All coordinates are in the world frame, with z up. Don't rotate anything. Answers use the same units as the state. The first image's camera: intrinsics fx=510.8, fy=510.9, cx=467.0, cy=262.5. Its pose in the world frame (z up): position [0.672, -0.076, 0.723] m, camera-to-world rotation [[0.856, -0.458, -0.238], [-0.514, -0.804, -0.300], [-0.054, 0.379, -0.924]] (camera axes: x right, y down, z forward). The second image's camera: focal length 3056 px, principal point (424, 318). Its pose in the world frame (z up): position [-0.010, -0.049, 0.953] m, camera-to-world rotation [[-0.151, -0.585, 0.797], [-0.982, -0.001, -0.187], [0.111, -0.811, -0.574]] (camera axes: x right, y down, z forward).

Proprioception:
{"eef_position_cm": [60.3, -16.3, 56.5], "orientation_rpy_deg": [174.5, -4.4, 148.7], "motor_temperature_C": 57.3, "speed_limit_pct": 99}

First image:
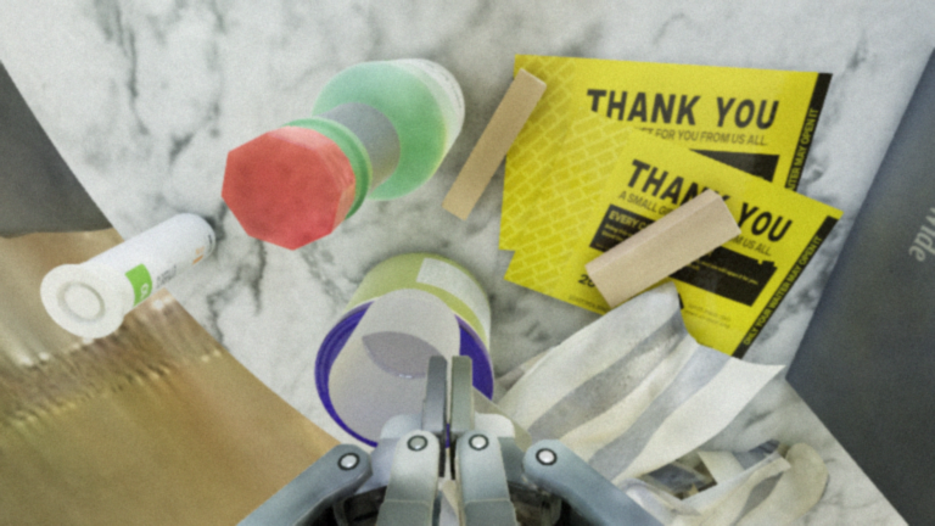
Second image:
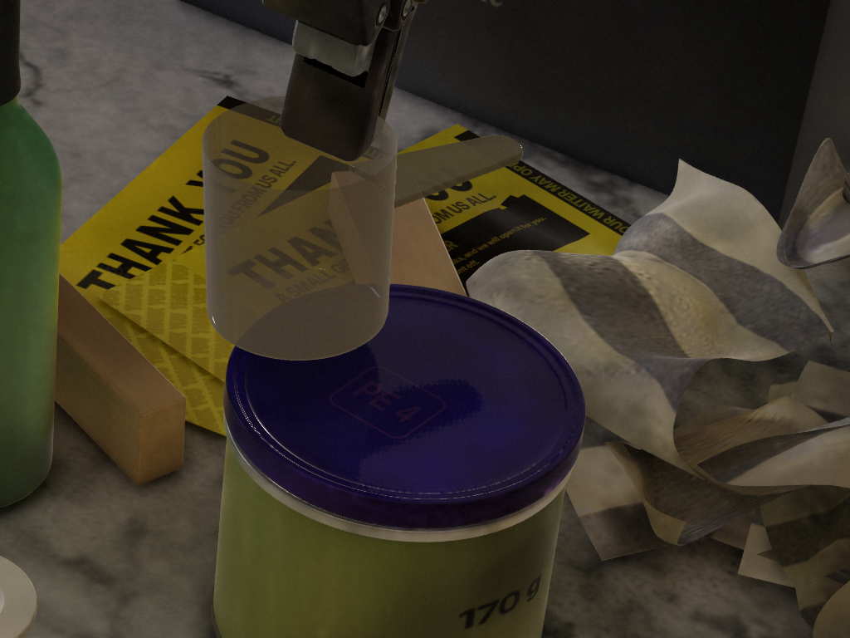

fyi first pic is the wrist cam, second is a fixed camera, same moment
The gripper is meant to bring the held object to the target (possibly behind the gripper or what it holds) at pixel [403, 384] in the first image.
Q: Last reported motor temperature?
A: 57.3 C
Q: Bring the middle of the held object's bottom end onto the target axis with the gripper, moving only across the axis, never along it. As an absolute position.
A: [58.1, -18.7, 56.5]
